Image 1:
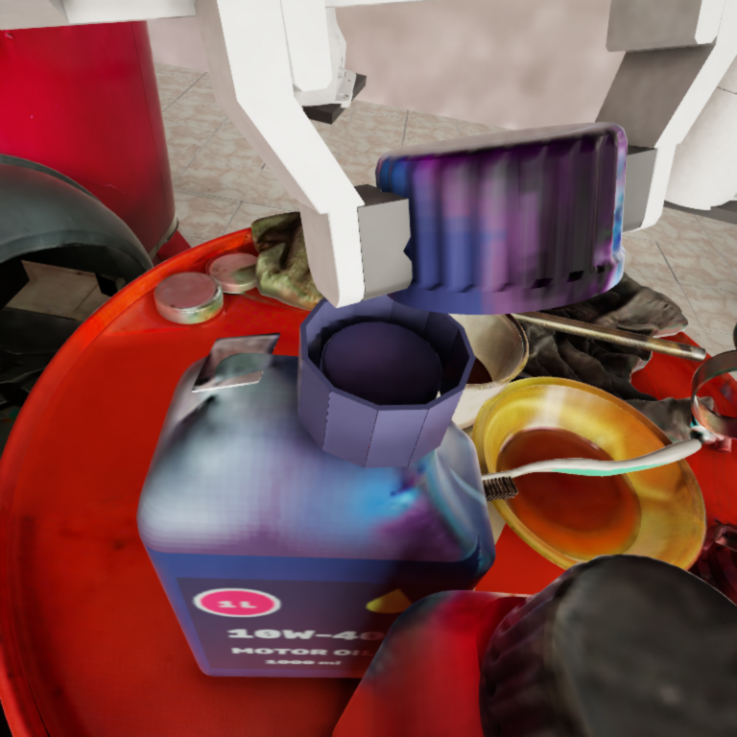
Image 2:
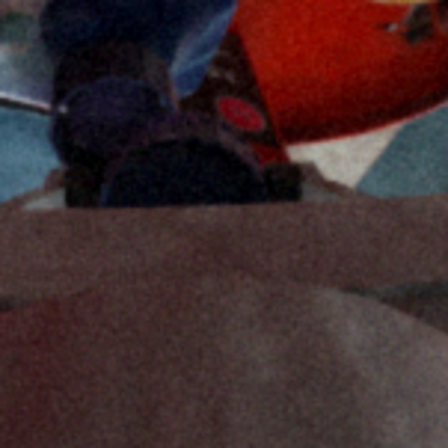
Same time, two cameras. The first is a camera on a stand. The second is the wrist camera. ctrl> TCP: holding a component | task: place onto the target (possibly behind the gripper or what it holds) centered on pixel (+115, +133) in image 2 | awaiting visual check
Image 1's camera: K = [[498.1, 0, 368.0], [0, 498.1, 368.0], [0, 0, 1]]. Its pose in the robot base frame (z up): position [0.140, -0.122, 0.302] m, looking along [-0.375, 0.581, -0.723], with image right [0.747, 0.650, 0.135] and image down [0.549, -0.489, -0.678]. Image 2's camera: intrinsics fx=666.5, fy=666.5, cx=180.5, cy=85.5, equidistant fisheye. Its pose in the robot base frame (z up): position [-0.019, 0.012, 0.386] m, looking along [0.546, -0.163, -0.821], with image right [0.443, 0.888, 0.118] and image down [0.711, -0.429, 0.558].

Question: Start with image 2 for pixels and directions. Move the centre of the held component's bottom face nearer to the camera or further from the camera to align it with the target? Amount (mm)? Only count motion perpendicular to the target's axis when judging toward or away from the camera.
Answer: nearer, 8 mm
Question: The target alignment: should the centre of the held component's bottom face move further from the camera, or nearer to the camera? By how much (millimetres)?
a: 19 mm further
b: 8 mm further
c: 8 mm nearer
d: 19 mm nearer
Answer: c
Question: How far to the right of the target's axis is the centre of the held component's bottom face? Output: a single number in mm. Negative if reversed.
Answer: 18
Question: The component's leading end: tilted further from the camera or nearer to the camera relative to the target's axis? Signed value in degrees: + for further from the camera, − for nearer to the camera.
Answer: 25
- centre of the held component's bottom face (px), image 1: (496, 273)
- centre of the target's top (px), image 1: (387, 341)
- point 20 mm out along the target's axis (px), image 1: (403, 273)
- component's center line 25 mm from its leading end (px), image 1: (493, 146)
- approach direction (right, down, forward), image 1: [-0.14, 0.68, 0.72]
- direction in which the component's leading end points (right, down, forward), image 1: [0.13, 0.89, 0.44]
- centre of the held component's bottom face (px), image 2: (183, 191)
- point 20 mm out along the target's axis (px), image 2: (118, 176)
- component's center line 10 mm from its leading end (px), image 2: (183, 202)
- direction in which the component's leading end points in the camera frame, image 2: [-0.01, -0.16, 0.99]
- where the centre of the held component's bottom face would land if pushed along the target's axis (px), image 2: (175, 145)
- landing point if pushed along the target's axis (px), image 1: (467, 345)
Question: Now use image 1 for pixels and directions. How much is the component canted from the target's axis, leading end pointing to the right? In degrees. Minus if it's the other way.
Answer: 20
